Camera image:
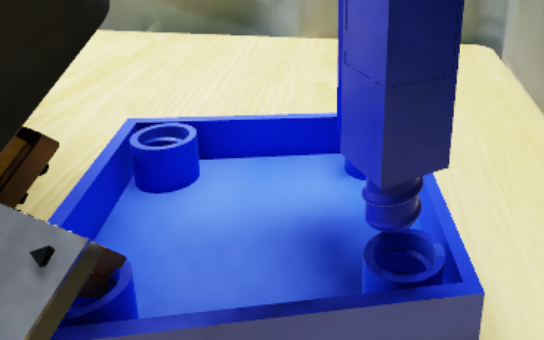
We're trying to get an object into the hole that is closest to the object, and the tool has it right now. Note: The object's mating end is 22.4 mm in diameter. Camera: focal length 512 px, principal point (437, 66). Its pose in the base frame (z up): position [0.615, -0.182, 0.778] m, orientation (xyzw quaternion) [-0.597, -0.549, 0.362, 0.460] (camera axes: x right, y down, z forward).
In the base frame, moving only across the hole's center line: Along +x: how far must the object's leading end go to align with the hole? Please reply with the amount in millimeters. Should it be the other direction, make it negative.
6.4

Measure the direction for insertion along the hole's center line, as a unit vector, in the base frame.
[0.00, 0.00, -1.00]

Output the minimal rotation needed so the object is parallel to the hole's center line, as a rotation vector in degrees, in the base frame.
[0, 0, 0]

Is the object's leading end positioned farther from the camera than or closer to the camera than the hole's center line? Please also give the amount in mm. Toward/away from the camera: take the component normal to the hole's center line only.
5.8 mm farther

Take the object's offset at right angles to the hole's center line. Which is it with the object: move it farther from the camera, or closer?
Move it closer to the camera, 5.8 mm.

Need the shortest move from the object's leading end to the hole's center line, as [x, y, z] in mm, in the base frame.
[6.4, 5.6, 0.0]

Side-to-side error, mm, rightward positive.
-6.2 mm

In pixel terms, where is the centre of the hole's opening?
(404, 253)

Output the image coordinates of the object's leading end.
(390, 217)

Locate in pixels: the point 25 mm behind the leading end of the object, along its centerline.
(393, 160)

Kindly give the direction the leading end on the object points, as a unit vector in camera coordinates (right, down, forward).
[-0.08, 0.95, 0.31]

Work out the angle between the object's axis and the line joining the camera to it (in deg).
55

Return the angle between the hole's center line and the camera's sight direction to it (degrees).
51

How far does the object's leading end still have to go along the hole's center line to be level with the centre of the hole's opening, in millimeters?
11.8 mm

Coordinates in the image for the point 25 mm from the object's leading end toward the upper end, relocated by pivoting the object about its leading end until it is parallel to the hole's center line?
(393, 160)

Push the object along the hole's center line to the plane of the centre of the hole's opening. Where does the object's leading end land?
(389, 243)

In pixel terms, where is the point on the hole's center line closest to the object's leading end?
(406, 227)
